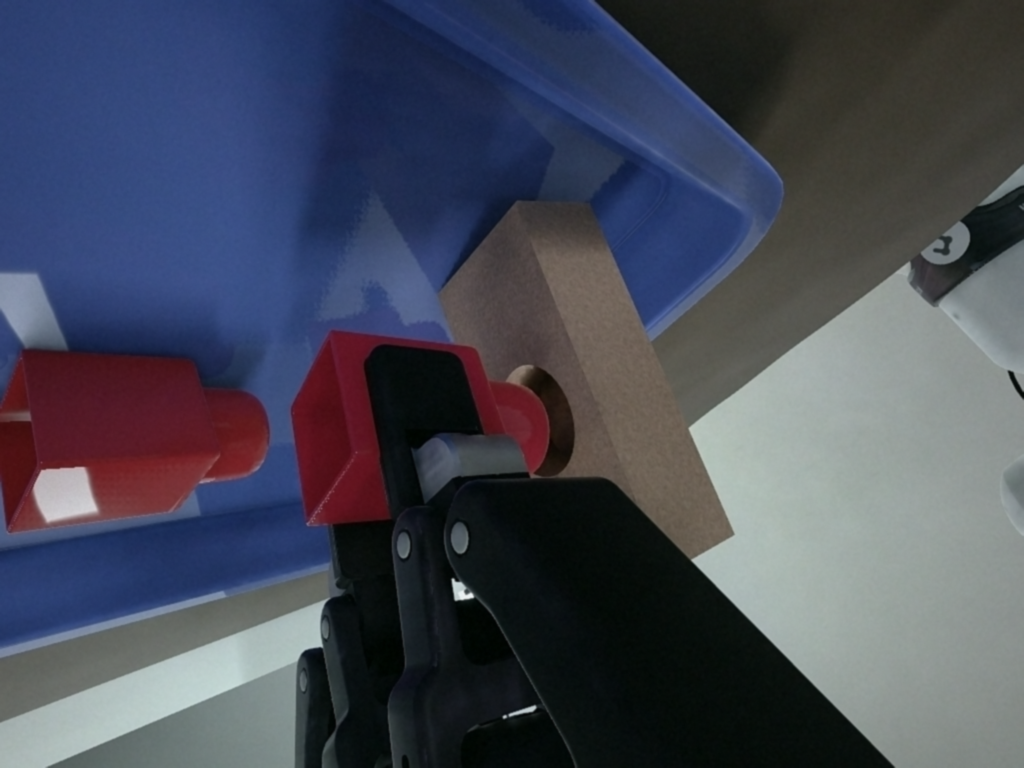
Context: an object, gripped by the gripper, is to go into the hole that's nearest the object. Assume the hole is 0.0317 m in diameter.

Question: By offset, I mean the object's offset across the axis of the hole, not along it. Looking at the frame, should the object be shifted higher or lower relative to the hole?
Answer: Higher
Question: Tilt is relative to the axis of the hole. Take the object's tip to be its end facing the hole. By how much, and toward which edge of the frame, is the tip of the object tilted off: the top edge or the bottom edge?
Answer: 13° toward the bottom edge
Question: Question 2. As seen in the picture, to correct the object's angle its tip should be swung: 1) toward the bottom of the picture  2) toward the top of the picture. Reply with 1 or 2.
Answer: 2
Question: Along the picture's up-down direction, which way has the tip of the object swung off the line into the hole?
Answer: Downward
